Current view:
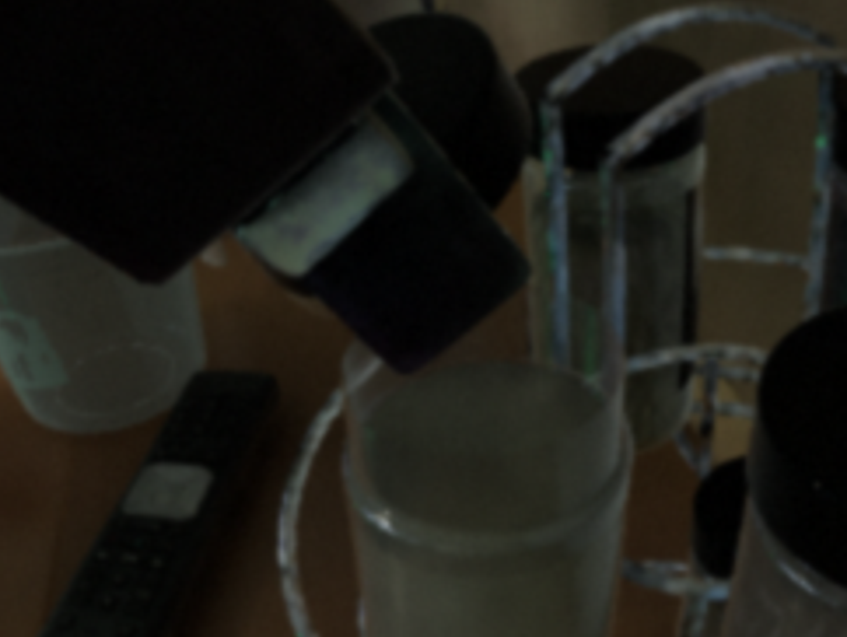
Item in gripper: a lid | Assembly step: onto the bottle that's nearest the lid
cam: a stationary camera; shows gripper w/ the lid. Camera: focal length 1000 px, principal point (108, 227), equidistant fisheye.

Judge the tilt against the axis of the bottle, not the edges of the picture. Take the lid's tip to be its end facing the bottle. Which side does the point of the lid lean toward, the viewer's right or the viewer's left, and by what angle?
The viewer's right, 21°
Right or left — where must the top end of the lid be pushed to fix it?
It must be pushed to the right.
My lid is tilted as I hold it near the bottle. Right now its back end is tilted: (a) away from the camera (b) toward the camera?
b
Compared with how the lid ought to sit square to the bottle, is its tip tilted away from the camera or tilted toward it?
Away from the camera
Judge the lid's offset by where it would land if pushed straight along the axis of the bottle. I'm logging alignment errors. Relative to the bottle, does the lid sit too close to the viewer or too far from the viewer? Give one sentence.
It sits too far from the viewer.
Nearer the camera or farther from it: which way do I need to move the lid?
Nearer the camera.
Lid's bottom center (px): (388, 176)
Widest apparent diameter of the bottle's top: 289 px
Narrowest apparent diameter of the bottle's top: 189 px
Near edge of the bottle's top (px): (497, 543)
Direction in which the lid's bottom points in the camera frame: [0.61, 0.67, 0.43]
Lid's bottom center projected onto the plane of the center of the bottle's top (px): (414, 369)
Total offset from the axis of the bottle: 21.0 mm
